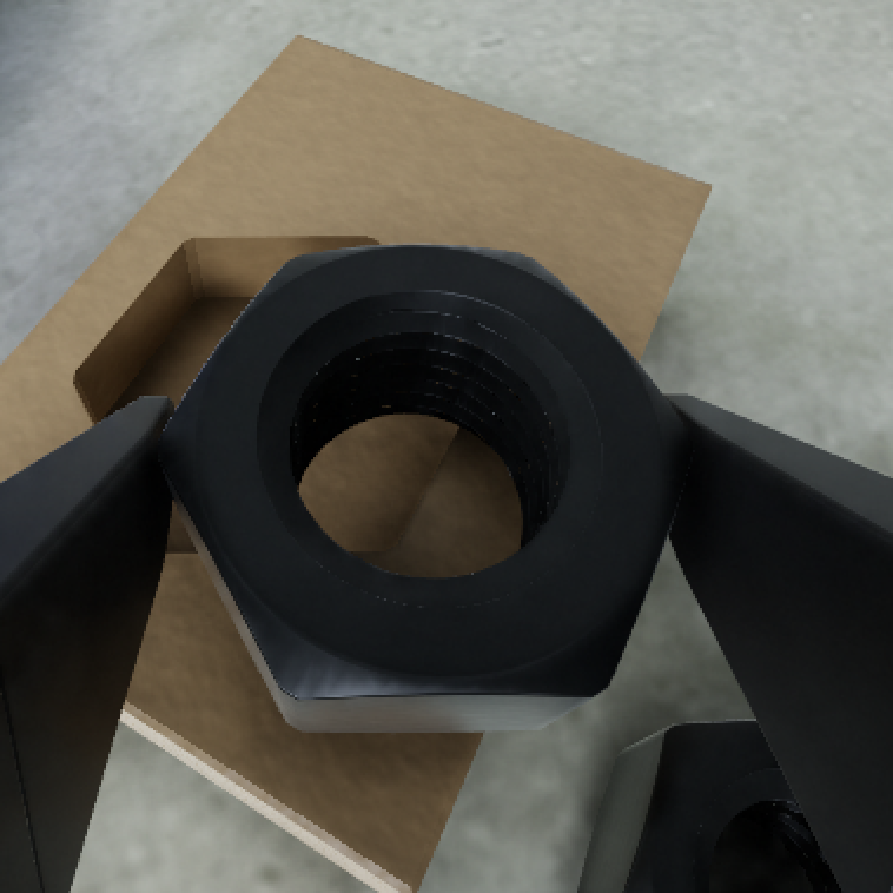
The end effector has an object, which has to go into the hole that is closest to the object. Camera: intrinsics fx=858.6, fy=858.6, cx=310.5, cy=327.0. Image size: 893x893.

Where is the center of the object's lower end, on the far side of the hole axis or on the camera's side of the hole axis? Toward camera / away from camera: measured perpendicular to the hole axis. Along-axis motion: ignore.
Camera's side

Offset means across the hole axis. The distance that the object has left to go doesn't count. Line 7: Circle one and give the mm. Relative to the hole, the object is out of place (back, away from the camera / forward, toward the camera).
Forward, toward the camera, 23.4 mm

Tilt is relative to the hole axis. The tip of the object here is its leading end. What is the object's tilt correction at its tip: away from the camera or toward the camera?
The tip needs 2° toward the camera.

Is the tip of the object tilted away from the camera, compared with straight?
Yes

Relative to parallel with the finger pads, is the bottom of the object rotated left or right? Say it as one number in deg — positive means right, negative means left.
0
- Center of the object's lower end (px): (404, 522)
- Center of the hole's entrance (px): (278, 376)
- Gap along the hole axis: 1.7 mm
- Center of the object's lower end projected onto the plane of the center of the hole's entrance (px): (403, 526)
